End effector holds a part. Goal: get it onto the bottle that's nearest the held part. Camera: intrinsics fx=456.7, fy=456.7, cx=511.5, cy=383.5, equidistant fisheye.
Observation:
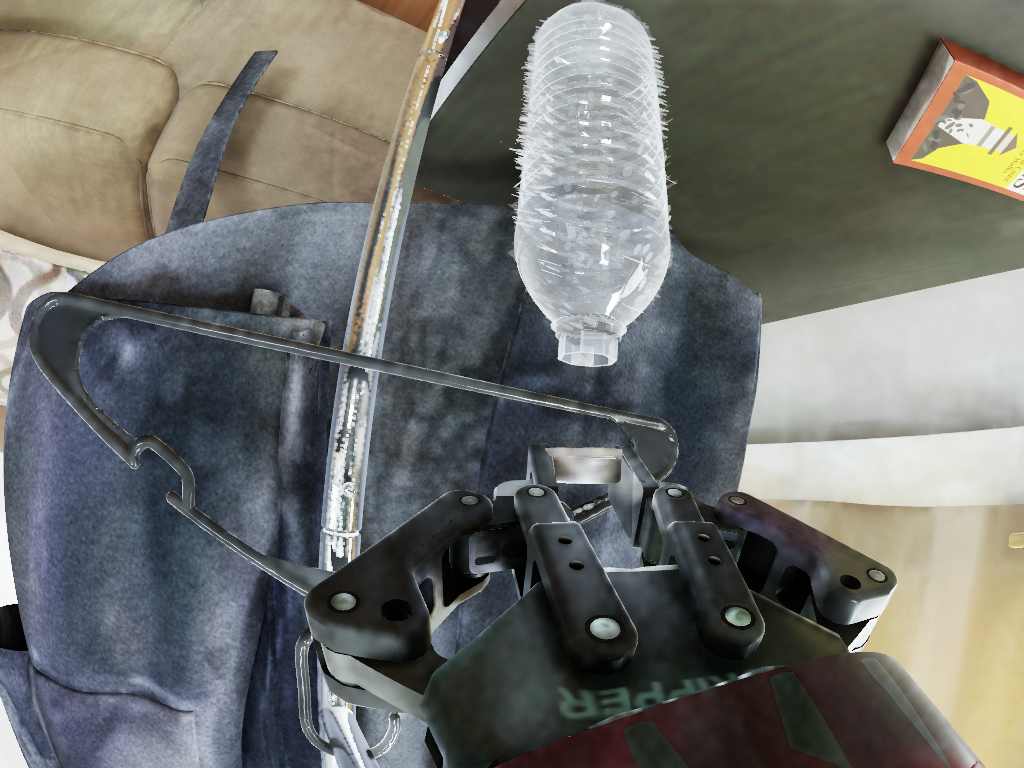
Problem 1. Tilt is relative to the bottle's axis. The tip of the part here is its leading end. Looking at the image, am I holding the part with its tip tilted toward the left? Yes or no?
Yes

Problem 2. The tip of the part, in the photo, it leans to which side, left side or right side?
left

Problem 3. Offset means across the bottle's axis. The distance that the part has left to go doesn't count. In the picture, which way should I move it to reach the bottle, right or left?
left

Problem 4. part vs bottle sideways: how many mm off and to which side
0.7 mm, right

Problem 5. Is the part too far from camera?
No
